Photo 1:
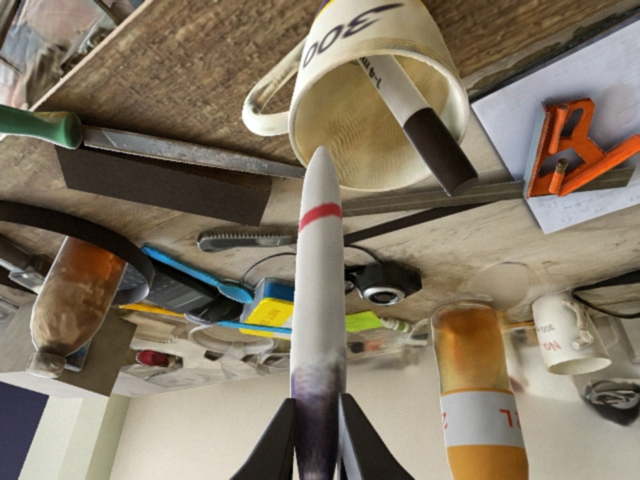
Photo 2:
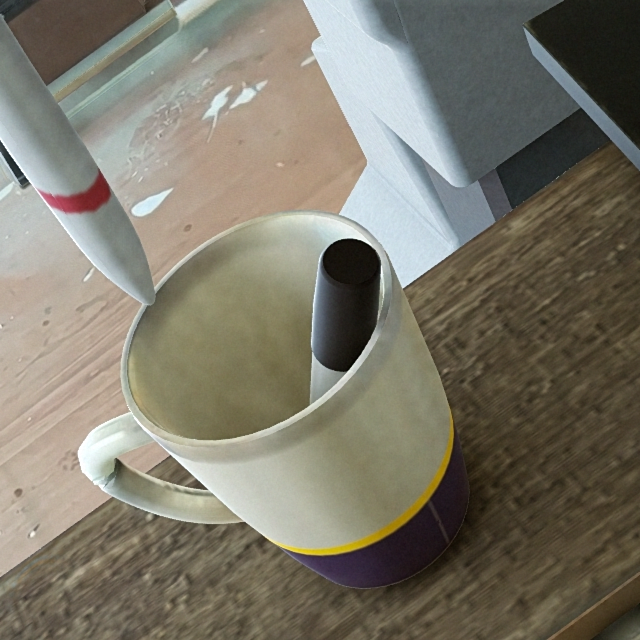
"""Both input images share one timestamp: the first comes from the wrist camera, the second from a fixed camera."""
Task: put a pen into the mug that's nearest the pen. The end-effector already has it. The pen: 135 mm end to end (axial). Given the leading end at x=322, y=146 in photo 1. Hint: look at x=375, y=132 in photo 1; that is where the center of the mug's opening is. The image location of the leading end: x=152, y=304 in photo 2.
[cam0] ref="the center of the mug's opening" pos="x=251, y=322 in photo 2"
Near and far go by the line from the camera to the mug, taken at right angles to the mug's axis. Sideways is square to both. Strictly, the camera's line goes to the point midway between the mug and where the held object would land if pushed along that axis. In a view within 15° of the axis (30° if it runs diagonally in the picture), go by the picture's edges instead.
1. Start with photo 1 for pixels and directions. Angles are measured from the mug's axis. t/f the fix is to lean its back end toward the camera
false

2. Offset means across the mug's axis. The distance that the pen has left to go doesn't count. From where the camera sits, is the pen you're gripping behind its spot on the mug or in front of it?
In front

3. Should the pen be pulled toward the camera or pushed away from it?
pushed

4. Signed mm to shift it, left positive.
-25 mm

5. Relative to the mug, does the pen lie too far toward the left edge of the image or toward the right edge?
It lies too far toward the left edge.

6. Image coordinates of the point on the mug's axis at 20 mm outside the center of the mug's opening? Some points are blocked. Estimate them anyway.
x=378, y=162

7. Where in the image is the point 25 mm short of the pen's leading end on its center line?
x=321, y=184

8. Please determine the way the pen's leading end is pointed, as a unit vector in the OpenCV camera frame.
[0.01, -0.78, 0.62]

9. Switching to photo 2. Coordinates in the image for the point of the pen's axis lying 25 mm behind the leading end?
x=110, y=241

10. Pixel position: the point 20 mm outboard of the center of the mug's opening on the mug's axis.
x=221, y=277

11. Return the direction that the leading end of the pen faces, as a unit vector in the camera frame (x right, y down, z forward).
[0.37, 0.67, 0.64]

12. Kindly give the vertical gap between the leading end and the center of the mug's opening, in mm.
13

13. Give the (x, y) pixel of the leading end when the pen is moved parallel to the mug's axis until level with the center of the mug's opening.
x=173, y=331

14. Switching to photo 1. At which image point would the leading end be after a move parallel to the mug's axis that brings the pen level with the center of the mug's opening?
x=322, y=127
